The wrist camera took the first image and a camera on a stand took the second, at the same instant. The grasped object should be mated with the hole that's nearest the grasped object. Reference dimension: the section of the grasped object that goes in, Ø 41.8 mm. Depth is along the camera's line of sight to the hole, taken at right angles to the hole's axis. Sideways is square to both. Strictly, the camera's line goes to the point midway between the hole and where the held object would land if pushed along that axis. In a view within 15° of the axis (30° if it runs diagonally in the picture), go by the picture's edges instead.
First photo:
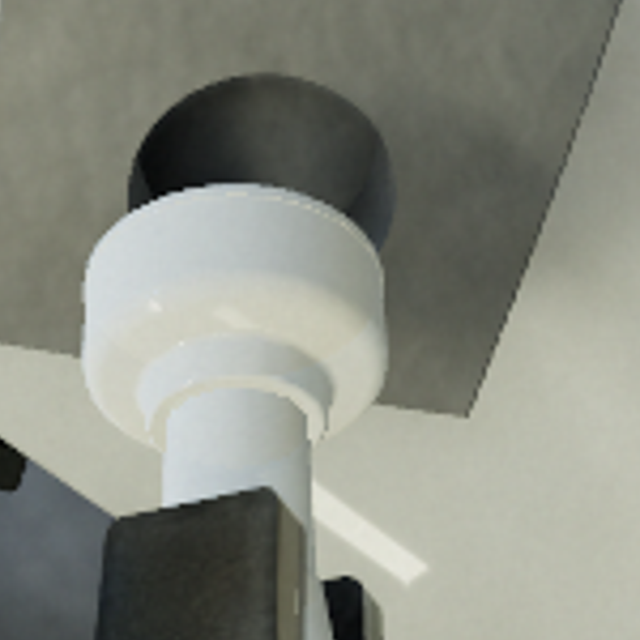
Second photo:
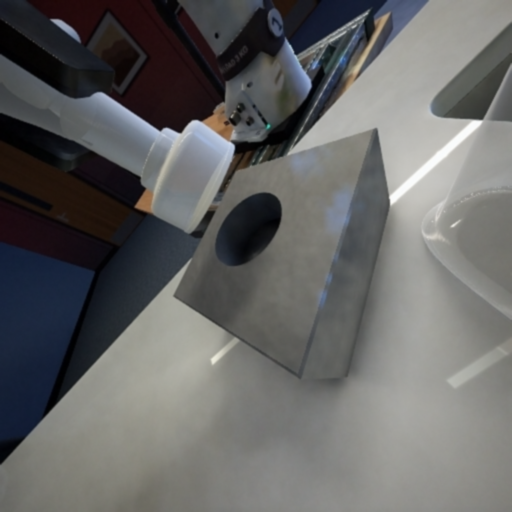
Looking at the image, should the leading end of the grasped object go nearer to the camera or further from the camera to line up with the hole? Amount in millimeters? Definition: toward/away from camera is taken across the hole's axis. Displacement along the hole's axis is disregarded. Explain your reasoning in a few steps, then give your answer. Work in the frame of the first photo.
The first photo: leading end at x=234, y=291, hole at x=262, y=200
The second photo: leading end at x=209, y=190, hole at x=244, y=227
Let g be the gap along the axis, d the offset away from the first photo's camera, and s the offset to the right in the first photo
s ≈ -5.1 mm
In the first photo it looks 12.3 mm out along the axis: 0.45 g + 0.89 d + 0.03 s = 12.3
In the second photo it looks 21.9 mm out along the axis: 0.82 g + 0.44 d - 0.37 s = 21.9
Solving: g = 23.2 mm, d = 2.3 mm
Answer: 2.3 mm nearer

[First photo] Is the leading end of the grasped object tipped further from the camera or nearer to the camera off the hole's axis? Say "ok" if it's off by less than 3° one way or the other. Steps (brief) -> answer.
If it were straight, the grasped object would be seen about 31° from end-on
It's seen about 49° from end-on
Its rear end leans 49 - 31 = 18° further from the camera, so its leading end points nearer to the camera
Answer: nearer

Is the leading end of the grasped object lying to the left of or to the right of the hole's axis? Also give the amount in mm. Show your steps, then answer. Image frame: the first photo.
Leading end at x=234, y=291, hole at x=262, y=200
Gap along the axis ≈ 23.1 mm
Pushed straight in, it lands at x=231, y=216
Its miss has a component of 32.6 px to the left
Scale that way ≈ 6.34 px/mm
Offset = 32.6 / 6.34 = 5.1 mm
Answer: 5.1 mm left

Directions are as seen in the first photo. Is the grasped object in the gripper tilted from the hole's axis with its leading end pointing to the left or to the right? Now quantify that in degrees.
1° right
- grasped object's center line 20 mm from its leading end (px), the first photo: x=237, y=408
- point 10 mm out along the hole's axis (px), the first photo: x=265, y=230
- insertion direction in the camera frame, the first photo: [-0.04, -0.49, 0.87]
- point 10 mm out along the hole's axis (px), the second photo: x=231, y=216
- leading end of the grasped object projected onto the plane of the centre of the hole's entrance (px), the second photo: x=243, y=220

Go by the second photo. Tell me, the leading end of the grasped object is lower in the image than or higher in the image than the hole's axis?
higher

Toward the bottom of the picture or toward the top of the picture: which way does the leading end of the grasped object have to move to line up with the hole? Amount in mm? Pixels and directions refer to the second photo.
2.3 mm down

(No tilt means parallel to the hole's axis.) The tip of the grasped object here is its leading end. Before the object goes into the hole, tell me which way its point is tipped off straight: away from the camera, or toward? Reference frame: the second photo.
Toward

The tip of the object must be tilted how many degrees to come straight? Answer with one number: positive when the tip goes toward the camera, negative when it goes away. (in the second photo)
-14°
